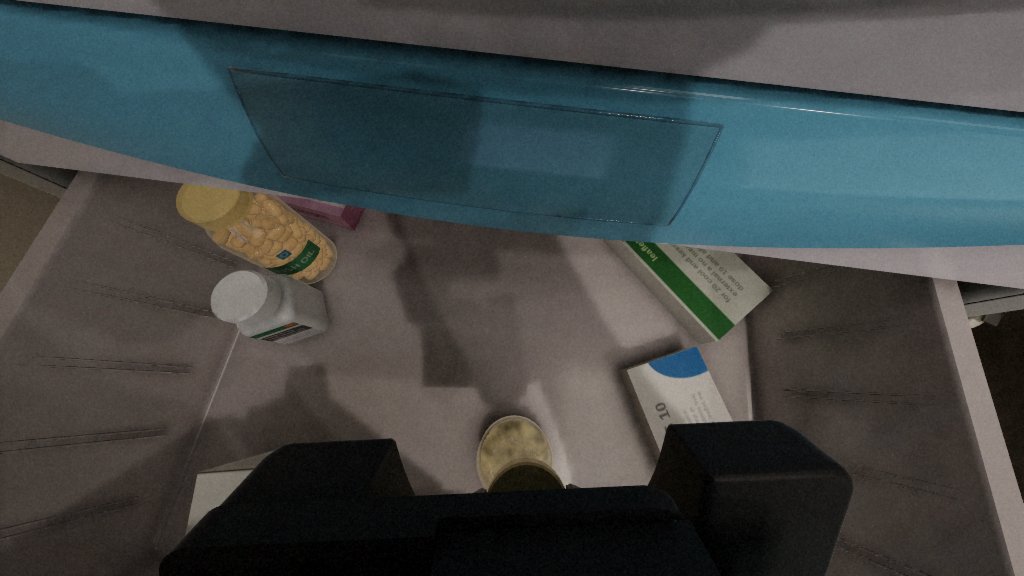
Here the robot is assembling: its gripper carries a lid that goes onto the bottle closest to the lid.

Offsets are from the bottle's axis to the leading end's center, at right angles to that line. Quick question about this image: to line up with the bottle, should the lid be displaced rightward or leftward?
It should be displaced leftward.
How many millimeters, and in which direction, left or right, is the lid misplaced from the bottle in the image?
4 mm, right
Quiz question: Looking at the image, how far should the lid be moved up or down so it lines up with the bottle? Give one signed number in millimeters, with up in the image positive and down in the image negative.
+6 mm
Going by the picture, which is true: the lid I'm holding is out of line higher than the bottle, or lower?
lower
